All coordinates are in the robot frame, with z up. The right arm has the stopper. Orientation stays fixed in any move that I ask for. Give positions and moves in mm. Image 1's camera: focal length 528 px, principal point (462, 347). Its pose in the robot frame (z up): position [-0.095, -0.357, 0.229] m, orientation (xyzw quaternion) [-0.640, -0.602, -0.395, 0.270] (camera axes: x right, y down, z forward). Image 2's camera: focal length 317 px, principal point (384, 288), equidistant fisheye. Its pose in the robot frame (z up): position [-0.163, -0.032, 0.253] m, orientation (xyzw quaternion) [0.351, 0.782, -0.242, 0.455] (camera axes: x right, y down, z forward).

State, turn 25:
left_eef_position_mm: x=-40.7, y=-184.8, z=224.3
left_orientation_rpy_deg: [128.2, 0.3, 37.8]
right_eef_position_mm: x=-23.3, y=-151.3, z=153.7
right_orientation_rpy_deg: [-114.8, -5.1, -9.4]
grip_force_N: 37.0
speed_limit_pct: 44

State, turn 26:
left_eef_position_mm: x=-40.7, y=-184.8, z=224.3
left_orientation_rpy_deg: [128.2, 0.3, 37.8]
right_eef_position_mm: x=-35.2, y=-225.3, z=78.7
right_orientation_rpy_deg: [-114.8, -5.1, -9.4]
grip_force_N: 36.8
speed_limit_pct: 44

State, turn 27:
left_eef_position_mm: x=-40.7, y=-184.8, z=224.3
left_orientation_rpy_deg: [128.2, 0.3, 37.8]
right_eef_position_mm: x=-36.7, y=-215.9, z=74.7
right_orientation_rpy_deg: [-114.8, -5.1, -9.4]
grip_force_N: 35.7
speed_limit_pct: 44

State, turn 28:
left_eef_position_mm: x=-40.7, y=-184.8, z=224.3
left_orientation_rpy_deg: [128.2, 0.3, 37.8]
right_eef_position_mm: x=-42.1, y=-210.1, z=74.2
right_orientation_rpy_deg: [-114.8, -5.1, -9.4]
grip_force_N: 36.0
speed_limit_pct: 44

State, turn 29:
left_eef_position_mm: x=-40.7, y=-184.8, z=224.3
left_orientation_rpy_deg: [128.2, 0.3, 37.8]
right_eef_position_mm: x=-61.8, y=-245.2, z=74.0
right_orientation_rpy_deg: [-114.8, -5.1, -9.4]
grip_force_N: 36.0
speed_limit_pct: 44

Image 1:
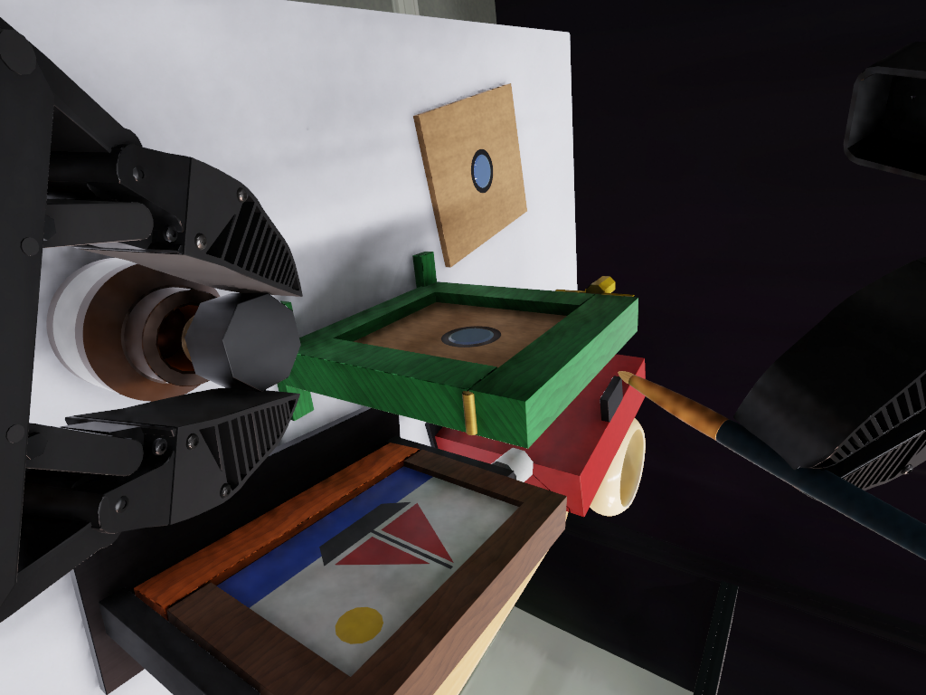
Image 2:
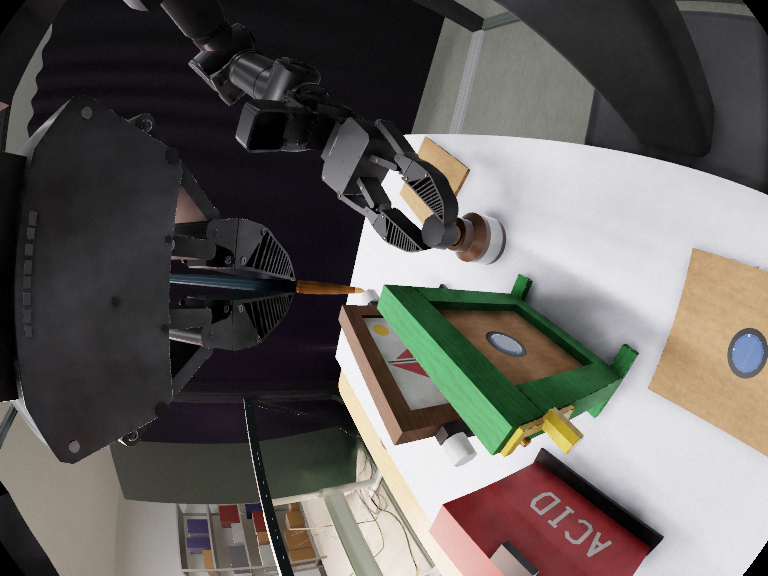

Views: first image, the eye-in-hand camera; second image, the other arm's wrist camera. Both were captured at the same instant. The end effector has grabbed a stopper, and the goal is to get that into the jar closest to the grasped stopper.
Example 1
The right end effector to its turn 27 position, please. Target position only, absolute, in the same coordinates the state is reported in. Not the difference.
x=-36.7, y=-215.9, z=74.7

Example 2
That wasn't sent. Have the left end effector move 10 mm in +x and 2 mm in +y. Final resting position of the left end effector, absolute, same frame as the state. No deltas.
x=-30.7, y=-182.8, z=224.3

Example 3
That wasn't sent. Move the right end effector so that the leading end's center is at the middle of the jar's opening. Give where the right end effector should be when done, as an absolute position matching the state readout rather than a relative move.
x=-62.1, y=-248.4, z=71.2
